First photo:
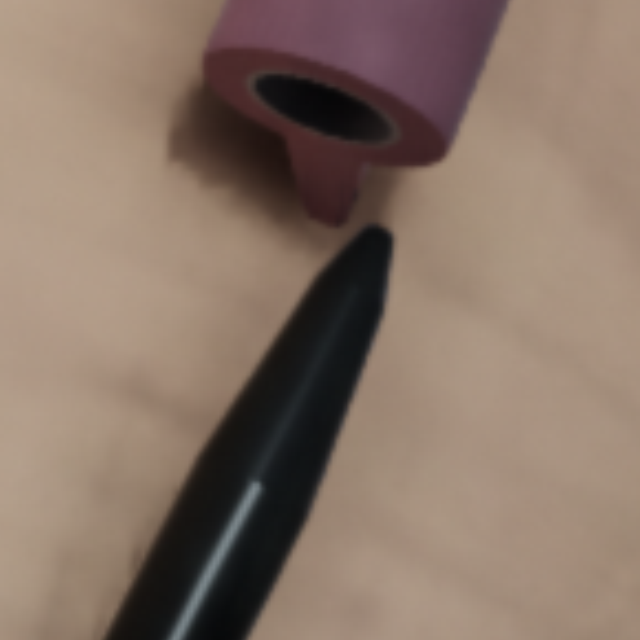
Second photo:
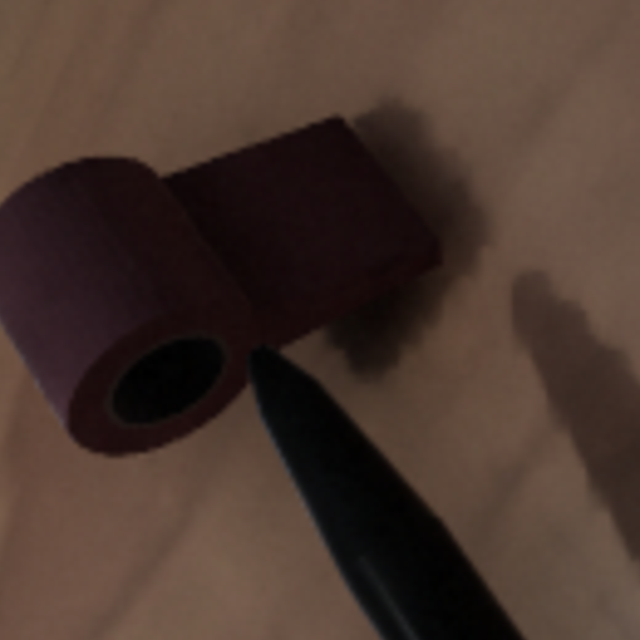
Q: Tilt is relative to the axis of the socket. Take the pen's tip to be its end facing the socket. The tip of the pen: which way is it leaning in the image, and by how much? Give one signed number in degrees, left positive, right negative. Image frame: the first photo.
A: -4.3°

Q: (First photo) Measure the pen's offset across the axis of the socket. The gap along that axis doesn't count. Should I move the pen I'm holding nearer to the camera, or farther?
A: I should move it nearer.

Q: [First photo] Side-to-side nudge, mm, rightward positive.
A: -7 mm

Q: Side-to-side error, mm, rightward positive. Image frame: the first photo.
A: 7 mm

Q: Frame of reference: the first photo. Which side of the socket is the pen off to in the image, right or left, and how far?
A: Right, 7 mm
